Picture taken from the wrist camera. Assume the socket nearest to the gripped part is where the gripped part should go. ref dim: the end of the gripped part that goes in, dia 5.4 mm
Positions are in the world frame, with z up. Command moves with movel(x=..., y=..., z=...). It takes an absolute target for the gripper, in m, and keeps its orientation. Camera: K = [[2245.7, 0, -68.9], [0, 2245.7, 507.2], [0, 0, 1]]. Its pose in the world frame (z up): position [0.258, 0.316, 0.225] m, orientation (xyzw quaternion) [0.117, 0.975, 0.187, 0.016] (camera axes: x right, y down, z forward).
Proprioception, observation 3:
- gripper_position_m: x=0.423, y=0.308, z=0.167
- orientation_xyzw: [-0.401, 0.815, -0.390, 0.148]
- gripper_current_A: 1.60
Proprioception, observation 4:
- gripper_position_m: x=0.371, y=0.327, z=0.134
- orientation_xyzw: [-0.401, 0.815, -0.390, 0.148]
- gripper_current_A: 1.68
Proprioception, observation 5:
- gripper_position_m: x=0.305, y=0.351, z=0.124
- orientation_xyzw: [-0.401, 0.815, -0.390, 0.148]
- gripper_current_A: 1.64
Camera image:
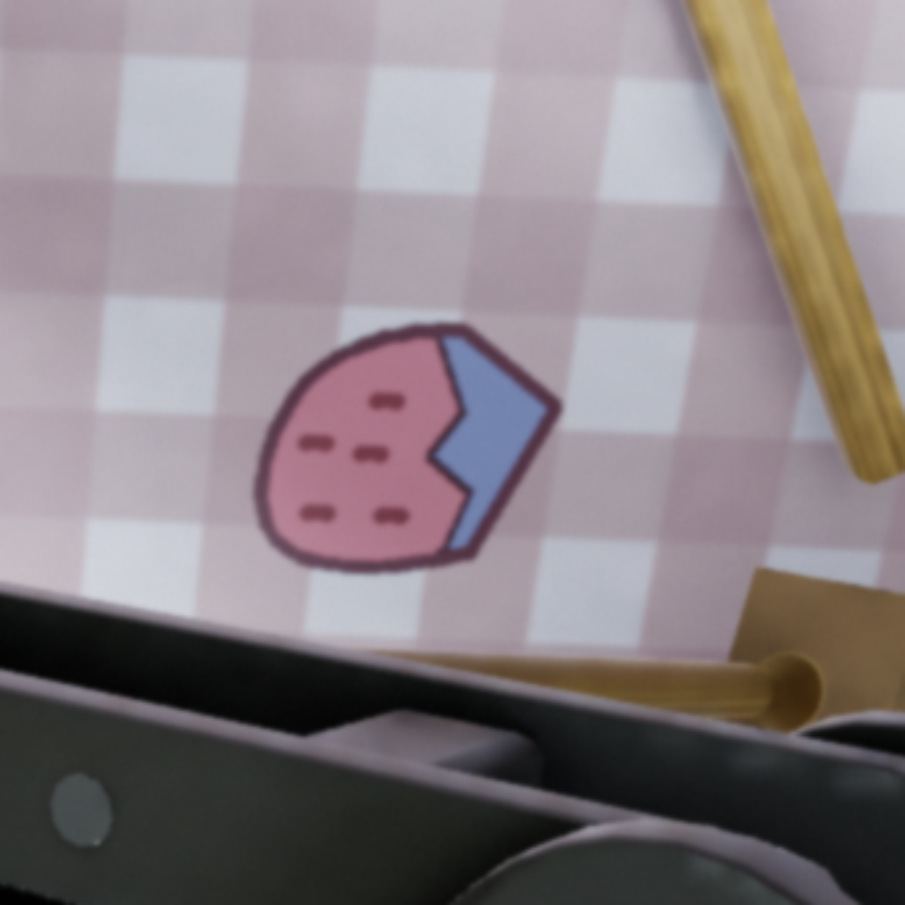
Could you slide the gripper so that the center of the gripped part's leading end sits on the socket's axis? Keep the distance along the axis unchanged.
movel(x=0.304, y=0.350, z=0.125)
